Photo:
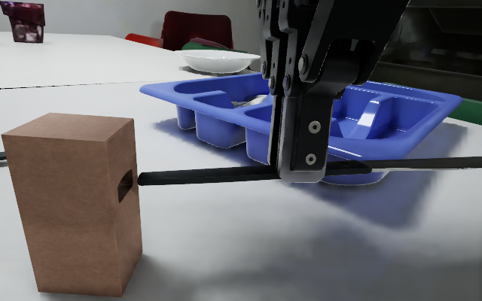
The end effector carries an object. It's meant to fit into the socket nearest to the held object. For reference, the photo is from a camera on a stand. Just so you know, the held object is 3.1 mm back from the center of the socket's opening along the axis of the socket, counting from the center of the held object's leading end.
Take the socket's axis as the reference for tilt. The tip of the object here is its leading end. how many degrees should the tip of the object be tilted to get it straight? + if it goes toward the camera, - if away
-8.7°
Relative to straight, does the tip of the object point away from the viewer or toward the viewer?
toward
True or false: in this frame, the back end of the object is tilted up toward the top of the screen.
True
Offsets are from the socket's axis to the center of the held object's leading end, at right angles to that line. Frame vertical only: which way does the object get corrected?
Toward the bottom
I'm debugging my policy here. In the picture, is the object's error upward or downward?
Upward
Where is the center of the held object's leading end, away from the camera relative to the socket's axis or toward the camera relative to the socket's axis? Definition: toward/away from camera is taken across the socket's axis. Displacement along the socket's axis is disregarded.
away
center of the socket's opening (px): [125, 184]
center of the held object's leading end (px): [137, 178]
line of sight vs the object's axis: 81.4 degrees
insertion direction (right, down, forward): [-1.00, -0.07, 0.00]
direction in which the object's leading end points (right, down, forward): [-0.98, 0.04, -0.17]
